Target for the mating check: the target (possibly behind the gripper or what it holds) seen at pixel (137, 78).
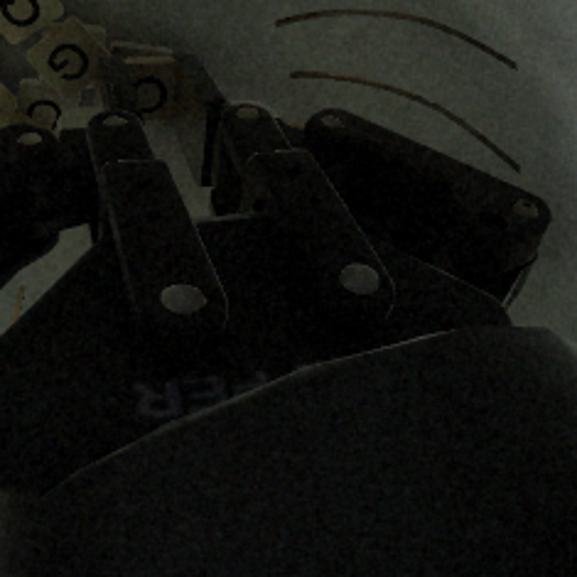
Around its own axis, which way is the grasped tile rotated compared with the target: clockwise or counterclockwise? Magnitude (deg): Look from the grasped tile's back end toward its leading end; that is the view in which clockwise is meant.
Counterclockwise, 8 deg
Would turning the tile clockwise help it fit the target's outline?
Yes.
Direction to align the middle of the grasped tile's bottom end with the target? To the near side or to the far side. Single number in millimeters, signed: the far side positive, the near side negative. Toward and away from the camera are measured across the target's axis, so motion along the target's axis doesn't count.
0.4
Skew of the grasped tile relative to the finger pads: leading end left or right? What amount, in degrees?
Hard to tell from this view: somewhere between 19 deg left and 17 deg right. A closer look or another angle would help.
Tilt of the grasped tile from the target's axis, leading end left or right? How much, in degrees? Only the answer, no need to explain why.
Left, 5 deg
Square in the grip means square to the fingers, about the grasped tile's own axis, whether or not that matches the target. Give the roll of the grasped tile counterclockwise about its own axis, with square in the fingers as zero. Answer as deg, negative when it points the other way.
1
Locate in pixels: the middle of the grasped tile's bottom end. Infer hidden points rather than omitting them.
[144, 86]
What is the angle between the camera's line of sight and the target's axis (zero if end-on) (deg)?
27 deg
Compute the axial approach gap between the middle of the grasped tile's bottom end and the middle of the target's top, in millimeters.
6.9 mm
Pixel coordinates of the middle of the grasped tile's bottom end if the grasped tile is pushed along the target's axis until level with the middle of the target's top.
[142, 76]
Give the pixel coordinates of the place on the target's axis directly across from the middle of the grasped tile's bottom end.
[139, 88]
